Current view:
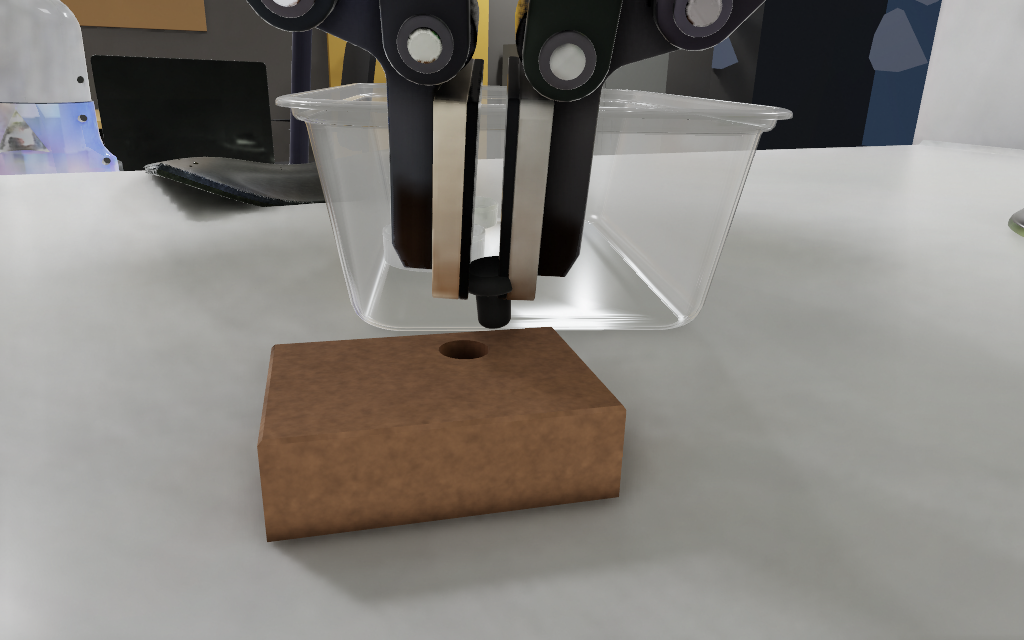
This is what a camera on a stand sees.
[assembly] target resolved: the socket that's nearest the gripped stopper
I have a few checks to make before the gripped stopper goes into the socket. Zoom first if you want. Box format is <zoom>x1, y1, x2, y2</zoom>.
<zoom>420, 230, 580, 390</zoom>
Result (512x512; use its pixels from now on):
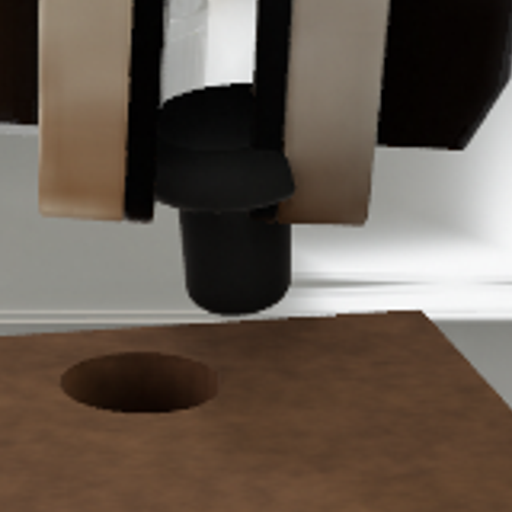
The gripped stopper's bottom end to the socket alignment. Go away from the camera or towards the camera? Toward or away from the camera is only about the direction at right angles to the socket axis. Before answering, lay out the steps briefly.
Lower end at (239, 295), socket at (142, 382)
Gap along the axis ≈ 2.6 mm
Pushed straight in, it lands at (238, 339)
Its miss has a component of 43.9 px away from the camera
Scale that way ≈ 6.5 px/mm
Offset = 43.9 / 6.5 = 6.8 mm
Answer: towards
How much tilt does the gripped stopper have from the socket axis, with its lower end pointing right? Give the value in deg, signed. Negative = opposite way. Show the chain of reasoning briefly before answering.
Lower end at (239, 295)
10 mm back along its center line: (229, 136)
If it were straight, that would be at (242, 124)
The difference has a component of 13.8 px left
At about 18.32 px/mm, that's 13.8 / 18.32 = 0.8 mm
Its back end leans asin(0.8 / 10) = 5° that way, so its lower end points right
Answer: 5
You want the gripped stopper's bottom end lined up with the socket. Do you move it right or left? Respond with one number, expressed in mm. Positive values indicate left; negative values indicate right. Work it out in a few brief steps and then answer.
Lower end at (239, 295), socket at (142, 382)
Gap along the axis ≈ 2.6 mm
Pushed straight in, it lands at (238, 339)
Its miss has a component of 95.9 px right
Scale that way ≈ 18.09 px/mm
Offset = 95.9 / 18.09 = 5.3 mm
Answer: 5.3
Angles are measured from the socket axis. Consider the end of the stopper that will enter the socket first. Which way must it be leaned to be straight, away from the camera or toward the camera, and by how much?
Toward the camera, 10°
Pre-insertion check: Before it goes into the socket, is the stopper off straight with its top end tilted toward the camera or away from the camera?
Its top end is tilted 10° toward the camera.
